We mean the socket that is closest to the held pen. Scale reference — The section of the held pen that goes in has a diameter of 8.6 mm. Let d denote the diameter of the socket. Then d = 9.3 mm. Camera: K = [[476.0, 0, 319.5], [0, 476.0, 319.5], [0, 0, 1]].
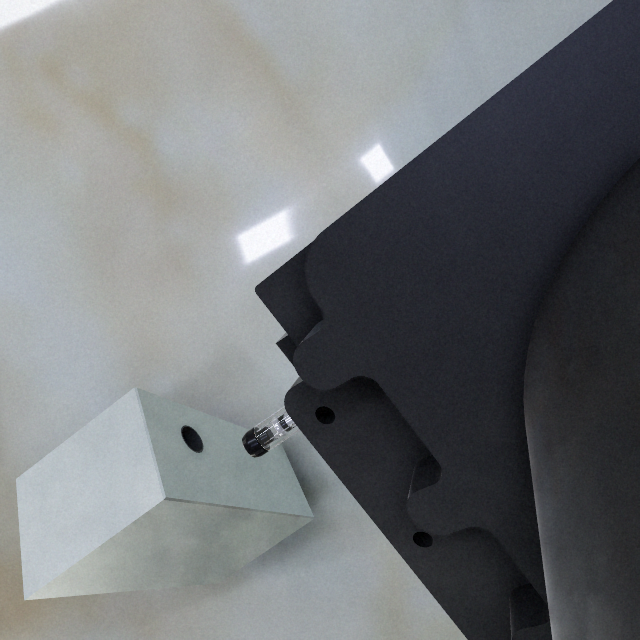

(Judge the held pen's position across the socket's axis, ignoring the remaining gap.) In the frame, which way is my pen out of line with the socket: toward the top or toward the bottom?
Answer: bottom
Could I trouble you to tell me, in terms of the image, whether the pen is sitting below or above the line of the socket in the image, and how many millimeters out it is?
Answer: Below, 12.5 mm
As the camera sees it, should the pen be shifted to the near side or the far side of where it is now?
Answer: the far side
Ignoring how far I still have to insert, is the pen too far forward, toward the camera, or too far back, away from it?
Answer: It's too far forward.
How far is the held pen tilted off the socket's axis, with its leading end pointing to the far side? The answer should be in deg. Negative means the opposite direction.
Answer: -1
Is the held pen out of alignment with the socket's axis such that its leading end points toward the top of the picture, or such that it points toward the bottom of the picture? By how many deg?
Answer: up, 2°
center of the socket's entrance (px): [192, 438]
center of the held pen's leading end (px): [248, 447]
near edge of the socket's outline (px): [186, 442]
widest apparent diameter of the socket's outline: 29 px
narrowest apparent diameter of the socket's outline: 14 px
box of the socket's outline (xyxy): [182, 426, 202, 451]
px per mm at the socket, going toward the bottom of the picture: 3.1
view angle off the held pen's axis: 68°
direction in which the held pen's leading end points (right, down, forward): [-0.81, 0.57, 0.11]
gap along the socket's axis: 16.7 mm
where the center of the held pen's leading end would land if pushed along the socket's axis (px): [207, 477]
